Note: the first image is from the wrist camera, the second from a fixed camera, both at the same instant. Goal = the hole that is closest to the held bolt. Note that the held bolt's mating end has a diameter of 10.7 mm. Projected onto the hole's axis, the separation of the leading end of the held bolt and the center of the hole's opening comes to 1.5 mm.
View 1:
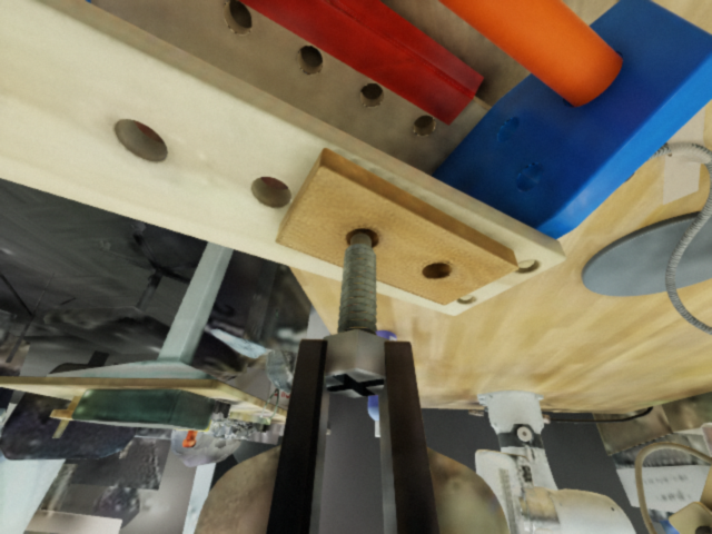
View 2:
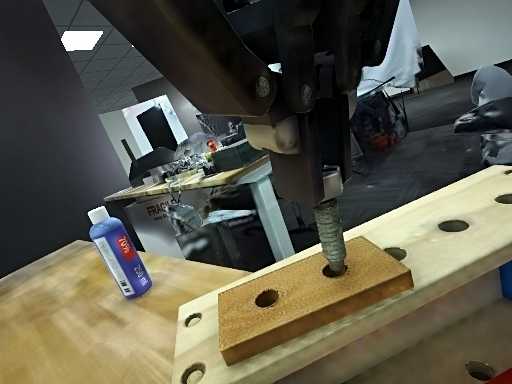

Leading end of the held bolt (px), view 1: (360, 240)
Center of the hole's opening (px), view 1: (362, 240)
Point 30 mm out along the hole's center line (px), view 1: (359, 315)
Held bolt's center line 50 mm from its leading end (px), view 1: (355, 380)
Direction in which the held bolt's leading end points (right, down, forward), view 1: [0.04, -0.75, 0.66]
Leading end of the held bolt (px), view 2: (337, 267)
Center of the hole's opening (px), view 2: (334, 269)
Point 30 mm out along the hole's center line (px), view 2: (318, 216)
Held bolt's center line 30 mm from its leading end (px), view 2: (326, 214)
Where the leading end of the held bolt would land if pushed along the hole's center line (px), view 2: (338, 269)
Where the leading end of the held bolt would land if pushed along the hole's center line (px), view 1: (361, 236)
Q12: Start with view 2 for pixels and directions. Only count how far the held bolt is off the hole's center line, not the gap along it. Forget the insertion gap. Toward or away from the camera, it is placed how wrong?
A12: Too much toward the camera
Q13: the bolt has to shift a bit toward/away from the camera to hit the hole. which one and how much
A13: away, 1 mm
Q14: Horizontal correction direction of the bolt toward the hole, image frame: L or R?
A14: L
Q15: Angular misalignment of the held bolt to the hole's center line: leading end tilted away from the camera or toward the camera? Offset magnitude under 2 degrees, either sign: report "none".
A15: Away
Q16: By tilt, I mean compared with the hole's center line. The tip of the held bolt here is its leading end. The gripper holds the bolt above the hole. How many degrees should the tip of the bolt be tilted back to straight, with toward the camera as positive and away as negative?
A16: +5°
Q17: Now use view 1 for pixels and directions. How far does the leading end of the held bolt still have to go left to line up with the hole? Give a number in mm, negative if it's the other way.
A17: -1
